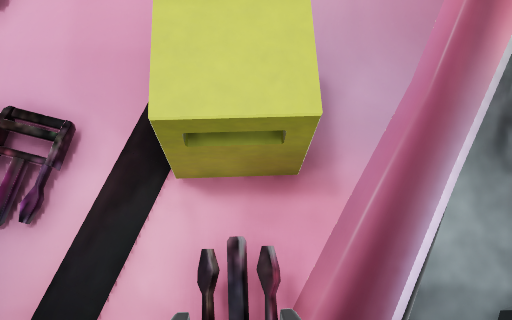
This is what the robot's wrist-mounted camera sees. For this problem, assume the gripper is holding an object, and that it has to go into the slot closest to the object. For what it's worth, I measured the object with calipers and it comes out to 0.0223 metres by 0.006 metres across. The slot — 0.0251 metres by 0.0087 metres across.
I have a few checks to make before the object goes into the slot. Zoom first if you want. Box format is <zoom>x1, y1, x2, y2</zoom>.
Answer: <zoom>40, 10, 350, 320</zoom>
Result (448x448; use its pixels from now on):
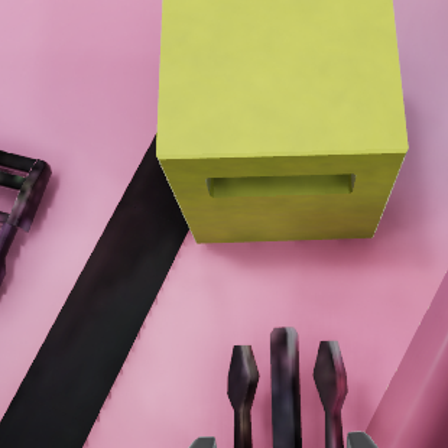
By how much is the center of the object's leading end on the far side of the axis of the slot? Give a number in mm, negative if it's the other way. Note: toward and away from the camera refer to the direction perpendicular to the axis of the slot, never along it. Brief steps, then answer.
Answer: Leading end at (283, 327), slot at (281, 186)
Gap along the axis ≈ 22.8 mm
Pushed straight in, it lands at (280, 202)
Its miss has a component of 16.3 px further from the camera
Scale that way ≈ 2.12 px/mm
Offset = 16.3 / 2.12 = 7.7 mm
=> 7.7
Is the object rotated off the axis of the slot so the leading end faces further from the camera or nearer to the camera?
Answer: Nearer
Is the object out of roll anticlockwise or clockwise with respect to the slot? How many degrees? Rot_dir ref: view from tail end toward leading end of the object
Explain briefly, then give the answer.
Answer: Across its leading end, its midline runs from (273, 328) to (294, 326)
Matched to the slot, that would run from (271, 327) to (296, 326)
So it's rolled about 27° anticlockwise
=> 27° anticlockwise
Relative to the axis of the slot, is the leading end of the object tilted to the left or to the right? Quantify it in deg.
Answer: 0°
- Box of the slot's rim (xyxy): [204, 173, 356, 197]
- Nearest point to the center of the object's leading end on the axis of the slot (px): (285, 318)
